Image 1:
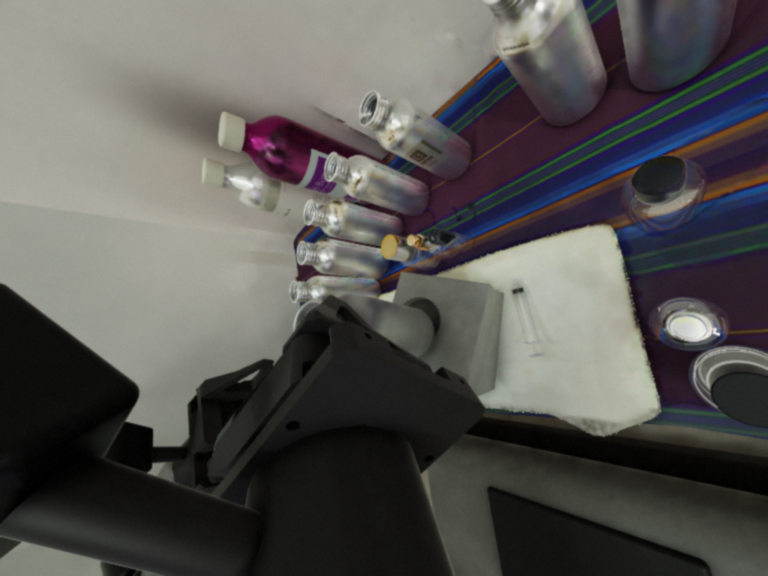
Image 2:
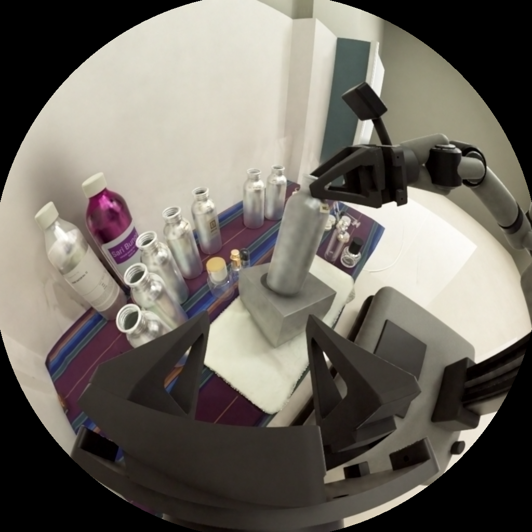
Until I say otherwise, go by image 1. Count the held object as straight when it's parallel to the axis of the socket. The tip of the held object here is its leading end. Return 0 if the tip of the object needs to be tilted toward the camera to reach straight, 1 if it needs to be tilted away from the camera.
0
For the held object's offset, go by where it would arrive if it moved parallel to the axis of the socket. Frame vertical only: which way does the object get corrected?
Toward the top
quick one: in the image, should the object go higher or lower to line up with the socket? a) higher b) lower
a
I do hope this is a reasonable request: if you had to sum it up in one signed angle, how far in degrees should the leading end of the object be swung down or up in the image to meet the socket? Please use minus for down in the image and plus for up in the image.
-5°
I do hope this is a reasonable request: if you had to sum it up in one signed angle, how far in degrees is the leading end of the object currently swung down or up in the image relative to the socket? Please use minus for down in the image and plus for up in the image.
+5°
